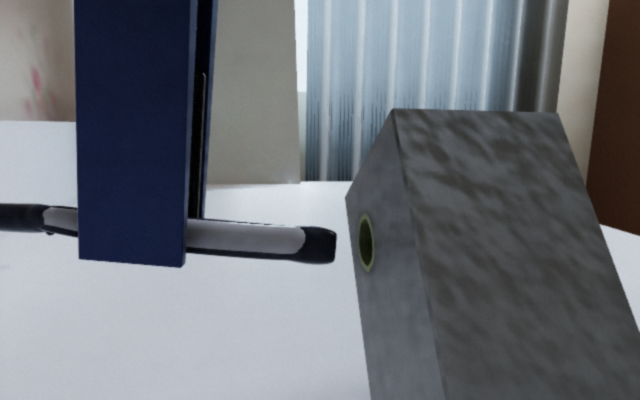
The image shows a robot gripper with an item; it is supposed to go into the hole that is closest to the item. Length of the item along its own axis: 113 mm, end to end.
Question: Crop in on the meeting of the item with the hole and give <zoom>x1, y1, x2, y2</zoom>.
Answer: <zoom>190, 100, 430, 340</zoom>
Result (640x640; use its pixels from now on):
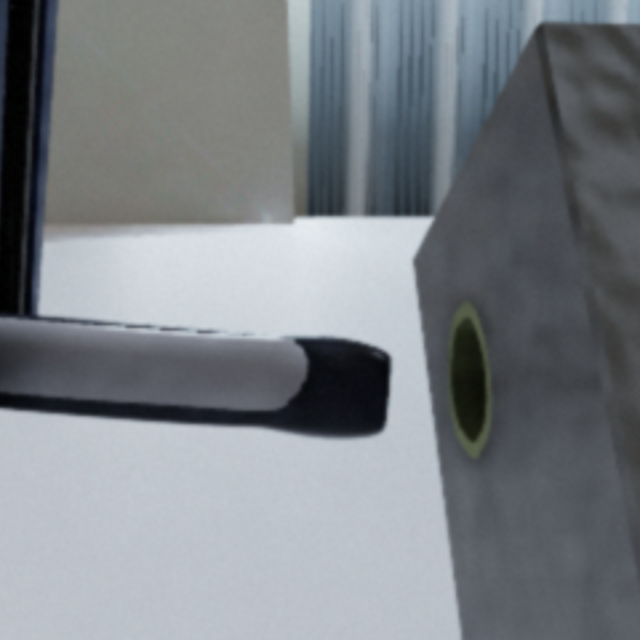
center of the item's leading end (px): [388, 393]
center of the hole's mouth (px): [468, 379]
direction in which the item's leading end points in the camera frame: [1.00, 0.10, 0.01]
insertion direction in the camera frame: [0.98, -0.01, 0.20]
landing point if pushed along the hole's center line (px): [453, 391]

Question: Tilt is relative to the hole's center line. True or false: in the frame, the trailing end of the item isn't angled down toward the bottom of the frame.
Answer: True

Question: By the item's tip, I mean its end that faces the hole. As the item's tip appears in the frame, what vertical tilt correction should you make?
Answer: Tip tilted up

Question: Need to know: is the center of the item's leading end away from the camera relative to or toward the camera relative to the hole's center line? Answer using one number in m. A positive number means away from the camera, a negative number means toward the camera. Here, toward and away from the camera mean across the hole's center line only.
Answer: 0.006

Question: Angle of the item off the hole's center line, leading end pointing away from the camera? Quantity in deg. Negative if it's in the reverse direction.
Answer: -10.3

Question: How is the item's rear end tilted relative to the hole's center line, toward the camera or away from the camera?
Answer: away
